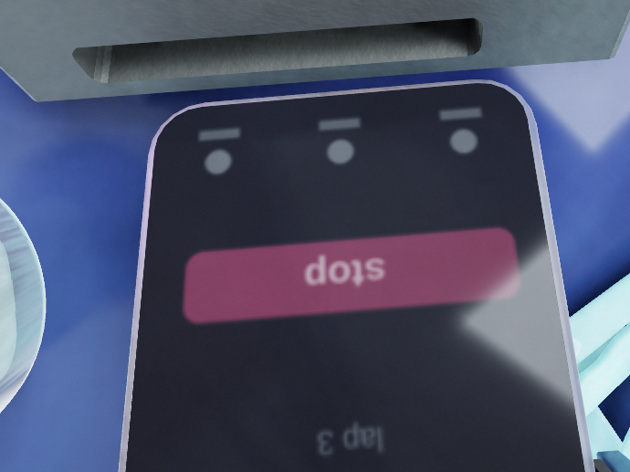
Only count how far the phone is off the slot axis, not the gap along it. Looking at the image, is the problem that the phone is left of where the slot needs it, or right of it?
It's right of it.
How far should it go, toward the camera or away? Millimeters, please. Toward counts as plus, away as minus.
+6.3 mm
